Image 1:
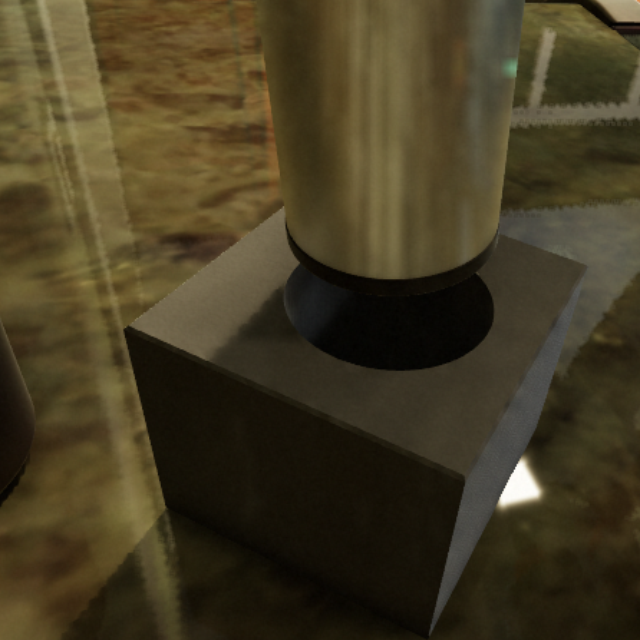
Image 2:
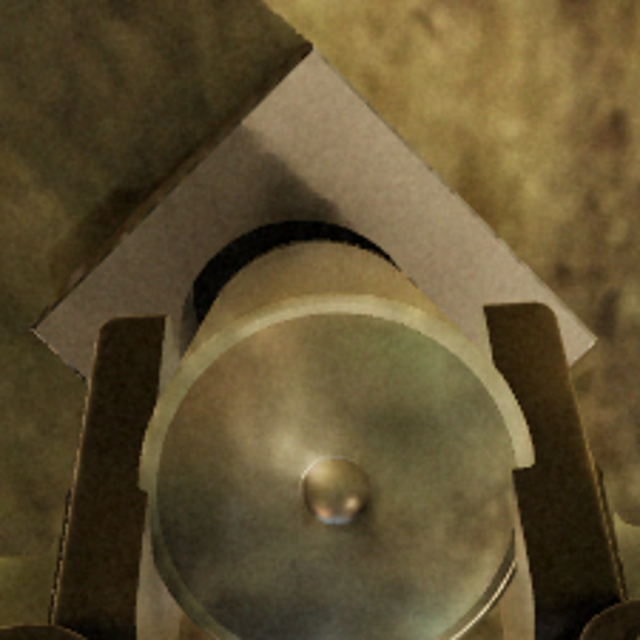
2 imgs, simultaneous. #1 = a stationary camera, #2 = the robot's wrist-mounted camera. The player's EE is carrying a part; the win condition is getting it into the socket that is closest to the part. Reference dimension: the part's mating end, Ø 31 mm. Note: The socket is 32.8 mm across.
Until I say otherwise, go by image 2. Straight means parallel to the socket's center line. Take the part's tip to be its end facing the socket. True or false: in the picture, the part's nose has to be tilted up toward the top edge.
True

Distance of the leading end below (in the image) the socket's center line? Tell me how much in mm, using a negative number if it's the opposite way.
0

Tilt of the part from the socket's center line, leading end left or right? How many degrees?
right, 1 degree

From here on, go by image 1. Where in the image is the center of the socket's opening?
(390, 297)

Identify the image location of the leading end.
(393, 229)

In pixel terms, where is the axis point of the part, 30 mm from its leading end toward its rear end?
(391, 17)

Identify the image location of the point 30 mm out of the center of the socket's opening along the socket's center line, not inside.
(408, 114)

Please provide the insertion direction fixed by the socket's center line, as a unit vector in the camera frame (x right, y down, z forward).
[-0.12, 0.71, 0.69]

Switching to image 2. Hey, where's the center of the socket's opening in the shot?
(301, 341)

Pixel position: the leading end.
(319, 361)

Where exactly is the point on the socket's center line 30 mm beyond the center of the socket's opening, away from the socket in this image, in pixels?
(305, 394)

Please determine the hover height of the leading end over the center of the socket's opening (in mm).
11 mm

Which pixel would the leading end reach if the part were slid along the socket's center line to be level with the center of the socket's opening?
(316, 343)

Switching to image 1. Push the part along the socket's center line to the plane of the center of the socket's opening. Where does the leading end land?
(388, 289)

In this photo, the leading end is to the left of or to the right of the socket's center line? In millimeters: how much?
left, 1 mm

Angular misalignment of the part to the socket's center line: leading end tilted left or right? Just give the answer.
right

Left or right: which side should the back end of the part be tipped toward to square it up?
Right
